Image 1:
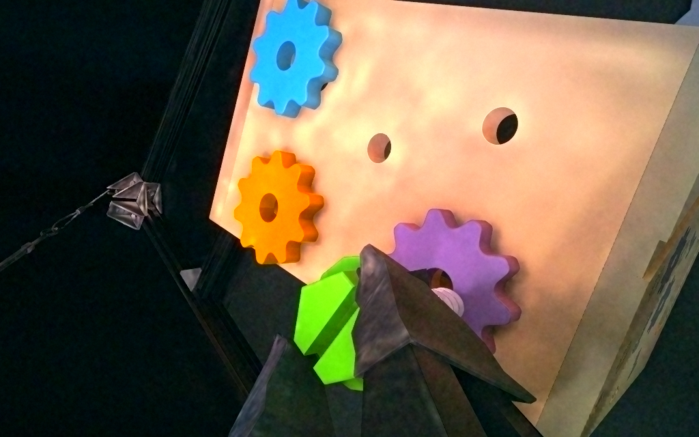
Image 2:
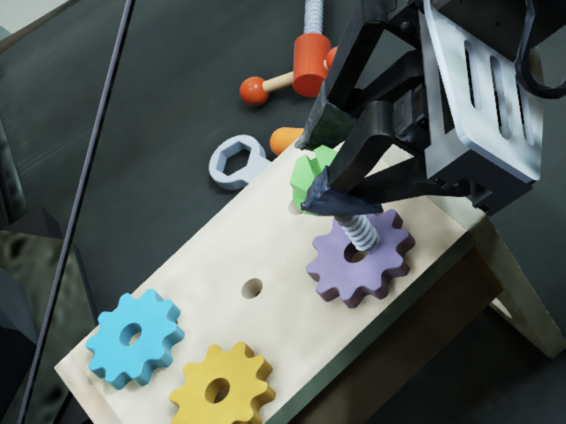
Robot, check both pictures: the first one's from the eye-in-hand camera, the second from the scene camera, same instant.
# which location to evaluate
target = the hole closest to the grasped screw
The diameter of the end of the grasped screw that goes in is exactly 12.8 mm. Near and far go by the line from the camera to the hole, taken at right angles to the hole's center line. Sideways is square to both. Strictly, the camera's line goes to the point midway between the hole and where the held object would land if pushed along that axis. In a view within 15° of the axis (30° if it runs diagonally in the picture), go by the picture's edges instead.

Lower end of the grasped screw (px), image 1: [449, 304]
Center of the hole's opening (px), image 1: [435, 287]
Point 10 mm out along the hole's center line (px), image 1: [419, 289]
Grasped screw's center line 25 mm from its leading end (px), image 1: [410, 312]
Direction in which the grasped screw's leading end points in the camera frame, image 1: [0.62, 0.04, 0.79]
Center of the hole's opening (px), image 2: [356, 250]
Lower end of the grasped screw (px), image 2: [369, 242]
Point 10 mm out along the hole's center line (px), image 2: [347, 239]
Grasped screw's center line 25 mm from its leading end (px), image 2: [348, 211]
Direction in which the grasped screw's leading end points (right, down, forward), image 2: [0.44, 0.58, 0.68]
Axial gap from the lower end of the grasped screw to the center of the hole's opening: 0.001 m
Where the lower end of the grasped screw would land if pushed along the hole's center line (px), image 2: [370, 243]
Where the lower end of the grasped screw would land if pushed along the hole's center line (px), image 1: [450, 304]

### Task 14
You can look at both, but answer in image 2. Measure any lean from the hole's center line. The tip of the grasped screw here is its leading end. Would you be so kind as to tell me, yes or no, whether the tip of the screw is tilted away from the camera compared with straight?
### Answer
No

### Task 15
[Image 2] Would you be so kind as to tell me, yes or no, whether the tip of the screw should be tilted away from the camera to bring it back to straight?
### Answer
Yes

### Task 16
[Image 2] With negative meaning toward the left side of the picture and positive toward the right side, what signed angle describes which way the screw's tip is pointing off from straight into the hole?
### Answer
-2°

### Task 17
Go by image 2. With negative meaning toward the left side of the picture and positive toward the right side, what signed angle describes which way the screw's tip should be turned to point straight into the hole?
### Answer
+2°

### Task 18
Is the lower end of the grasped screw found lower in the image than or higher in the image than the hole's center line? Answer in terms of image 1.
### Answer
Lower

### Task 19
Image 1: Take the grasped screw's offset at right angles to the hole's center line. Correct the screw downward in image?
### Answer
No
